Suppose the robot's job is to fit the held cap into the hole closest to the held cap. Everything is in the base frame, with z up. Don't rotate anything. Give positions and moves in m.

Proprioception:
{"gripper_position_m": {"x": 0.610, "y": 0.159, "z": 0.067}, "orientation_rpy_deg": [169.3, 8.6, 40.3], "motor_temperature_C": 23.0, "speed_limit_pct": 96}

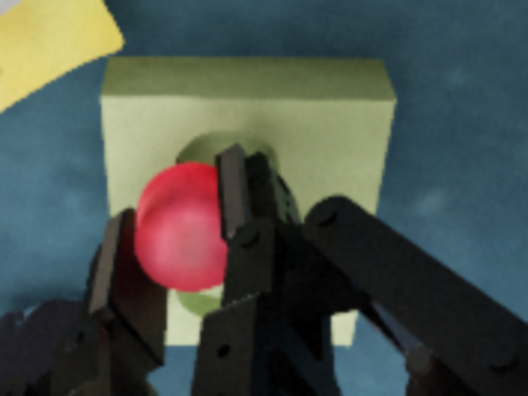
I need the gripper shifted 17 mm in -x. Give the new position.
{"x": 0.593, "y": 0.159, "z": 0.067}
